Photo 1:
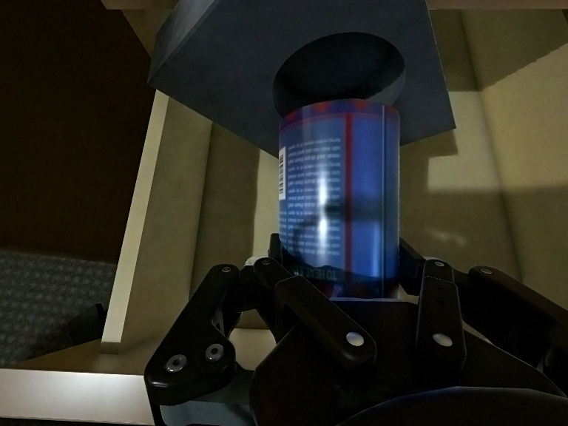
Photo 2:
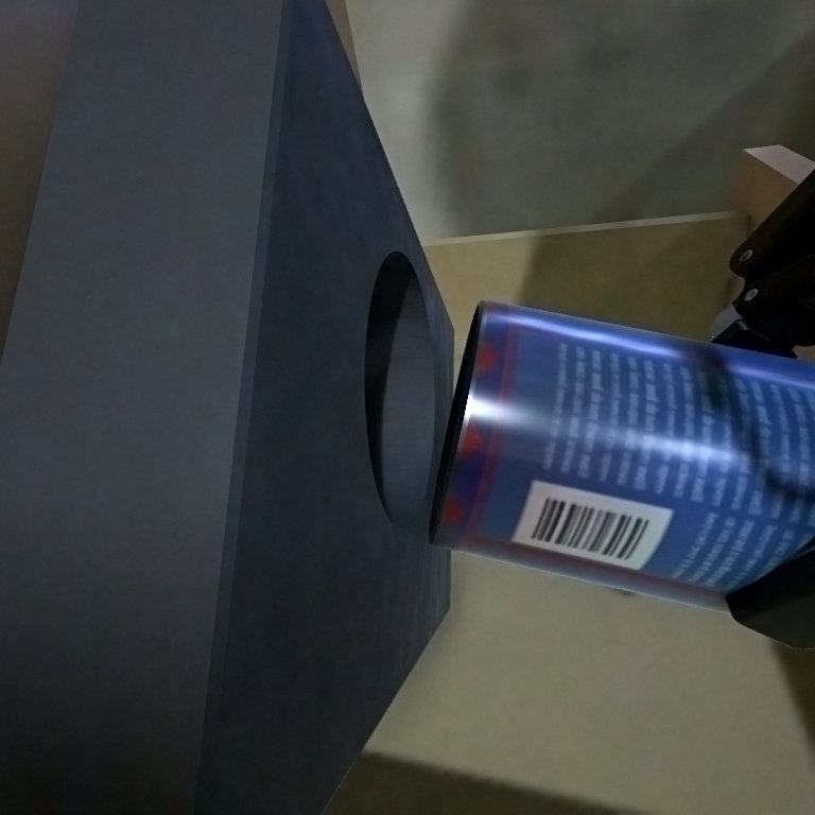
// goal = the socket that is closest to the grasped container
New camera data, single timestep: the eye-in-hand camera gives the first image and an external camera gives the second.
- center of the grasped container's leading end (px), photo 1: (336, 124)
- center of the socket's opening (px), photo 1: (335, 95)
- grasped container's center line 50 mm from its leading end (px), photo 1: (336, 202)
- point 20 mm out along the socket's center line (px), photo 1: (337, 124)
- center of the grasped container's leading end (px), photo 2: (452, 421)
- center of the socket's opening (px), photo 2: (409, 391)
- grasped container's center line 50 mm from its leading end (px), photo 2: (618, 456)
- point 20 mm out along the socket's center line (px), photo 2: (480, 390)
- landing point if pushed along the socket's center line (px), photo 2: (418, 421)
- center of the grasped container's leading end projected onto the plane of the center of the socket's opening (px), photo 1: (335, 110)

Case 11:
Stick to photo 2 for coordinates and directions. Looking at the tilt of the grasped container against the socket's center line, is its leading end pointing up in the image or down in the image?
up

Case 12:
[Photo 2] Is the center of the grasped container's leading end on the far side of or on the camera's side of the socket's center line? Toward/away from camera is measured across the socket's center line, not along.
far side

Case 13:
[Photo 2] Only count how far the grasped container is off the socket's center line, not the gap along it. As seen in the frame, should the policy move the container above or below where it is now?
Above

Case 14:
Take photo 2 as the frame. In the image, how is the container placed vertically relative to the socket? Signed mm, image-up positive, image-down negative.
-8.8 mm

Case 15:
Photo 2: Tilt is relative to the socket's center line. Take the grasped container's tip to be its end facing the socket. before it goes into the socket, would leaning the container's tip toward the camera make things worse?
yes

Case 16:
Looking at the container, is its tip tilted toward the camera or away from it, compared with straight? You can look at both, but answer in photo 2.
toward

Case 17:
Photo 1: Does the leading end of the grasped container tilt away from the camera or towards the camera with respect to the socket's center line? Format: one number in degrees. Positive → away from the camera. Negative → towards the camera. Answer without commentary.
-16
